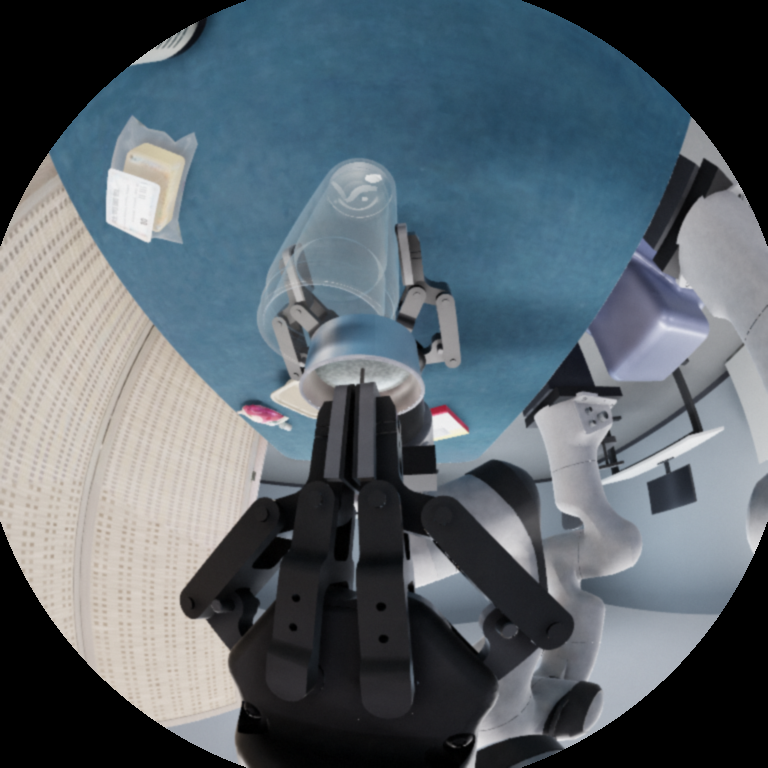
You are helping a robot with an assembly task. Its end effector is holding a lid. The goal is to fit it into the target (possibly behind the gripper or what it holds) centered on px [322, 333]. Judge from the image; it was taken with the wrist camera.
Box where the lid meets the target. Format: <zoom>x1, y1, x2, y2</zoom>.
<zoom>220, 130, 570, 480</zoom>
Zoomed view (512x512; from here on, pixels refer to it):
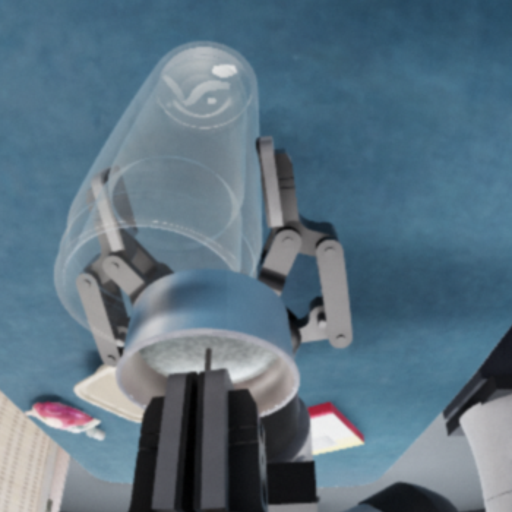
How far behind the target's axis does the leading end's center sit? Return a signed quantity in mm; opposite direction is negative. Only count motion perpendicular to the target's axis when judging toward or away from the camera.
3.2
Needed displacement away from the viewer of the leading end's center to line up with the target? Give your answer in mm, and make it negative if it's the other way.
-3.2
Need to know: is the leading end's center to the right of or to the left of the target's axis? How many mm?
Right, 18.9 mm
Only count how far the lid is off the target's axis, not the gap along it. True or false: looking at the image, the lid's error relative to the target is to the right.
True
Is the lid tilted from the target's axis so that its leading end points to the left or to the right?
Left
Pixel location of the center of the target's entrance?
[150, 297]
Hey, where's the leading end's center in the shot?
[209, 324]
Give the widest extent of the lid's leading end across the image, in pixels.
156 px
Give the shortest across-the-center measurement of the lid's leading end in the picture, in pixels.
97 px
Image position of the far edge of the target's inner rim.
[148, 346]
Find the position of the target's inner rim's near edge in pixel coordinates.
[154, 228]
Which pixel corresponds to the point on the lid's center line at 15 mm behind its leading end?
[208, 366]
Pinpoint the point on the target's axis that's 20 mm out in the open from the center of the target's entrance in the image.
[140, 352]
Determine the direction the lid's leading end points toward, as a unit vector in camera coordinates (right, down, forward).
[-0.01, -0.86, 0.52]
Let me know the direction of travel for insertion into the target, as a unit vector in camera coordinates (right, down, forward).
[0.02, -0.86, 0.51]
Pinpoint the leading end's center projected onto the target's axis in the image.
[148, 309]
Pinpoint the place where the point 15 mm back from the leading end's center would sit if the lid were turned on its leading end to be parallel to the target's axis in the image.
[206, 366]
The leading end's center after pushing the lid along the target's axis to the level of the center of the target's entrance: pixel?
[210, 311]
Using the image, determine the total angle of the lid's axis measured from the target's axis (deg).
2°
